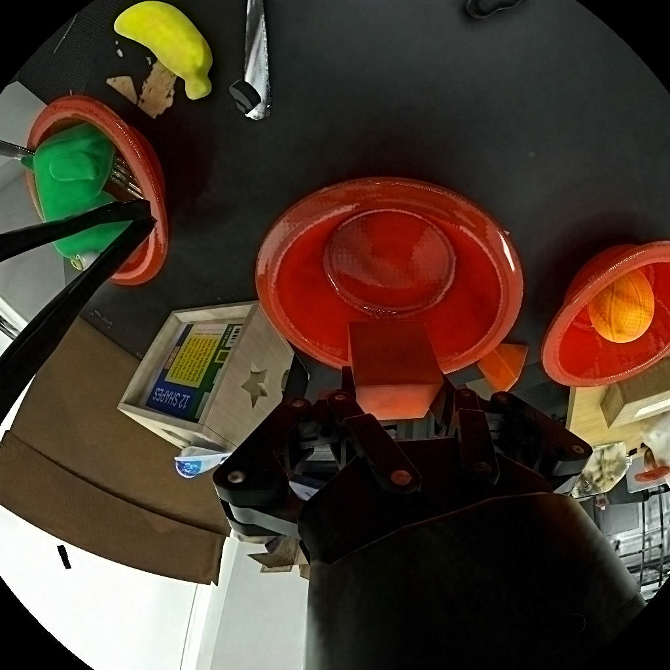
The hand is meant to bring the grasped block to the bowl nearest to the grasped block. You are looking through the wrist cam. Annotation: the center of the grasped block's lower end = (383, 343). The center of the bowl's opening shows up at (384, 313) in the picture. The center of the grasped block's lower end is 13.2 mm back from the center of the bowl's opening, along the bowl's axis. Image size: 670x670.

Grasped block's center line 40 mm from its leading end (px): (388, 398)
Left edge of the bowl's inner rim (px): (275, 304)
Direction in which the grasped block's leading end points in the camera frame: [0.01, -0.78, 0.63]
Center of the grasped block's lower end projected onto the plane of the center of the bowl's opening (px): (384, 328)
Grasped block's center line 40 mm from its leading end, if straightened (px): (377, 398)
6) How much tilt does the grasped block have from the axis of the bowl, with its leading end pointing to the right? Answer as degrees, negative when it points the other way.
-10
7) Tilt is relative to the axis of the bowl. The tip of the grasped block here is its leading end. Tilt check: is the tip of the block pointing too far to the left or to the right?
left
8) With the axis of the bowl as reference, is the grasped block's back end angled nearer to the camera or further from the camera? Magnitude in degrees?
Nearer, 1 deg
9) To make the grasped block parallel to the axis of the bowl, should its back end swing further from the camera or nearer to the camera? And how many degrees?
Further, 1 deg
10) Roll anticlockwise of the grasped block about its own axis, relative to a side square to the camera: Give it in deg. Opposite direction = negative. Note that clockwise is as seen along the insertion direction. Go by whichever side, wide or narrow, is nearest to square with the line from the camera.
-10
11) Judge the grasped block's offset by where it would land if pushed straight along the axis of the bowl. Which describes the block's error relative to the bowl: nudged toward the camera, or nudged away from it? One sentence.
It's nudged away from the camera.
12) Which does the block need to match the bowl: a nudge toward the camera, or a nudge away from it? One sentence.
It needs a nudge toward the camera.
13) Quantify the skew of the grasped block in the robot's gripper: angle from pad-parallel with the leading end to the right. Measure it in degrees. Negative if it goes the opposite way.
0
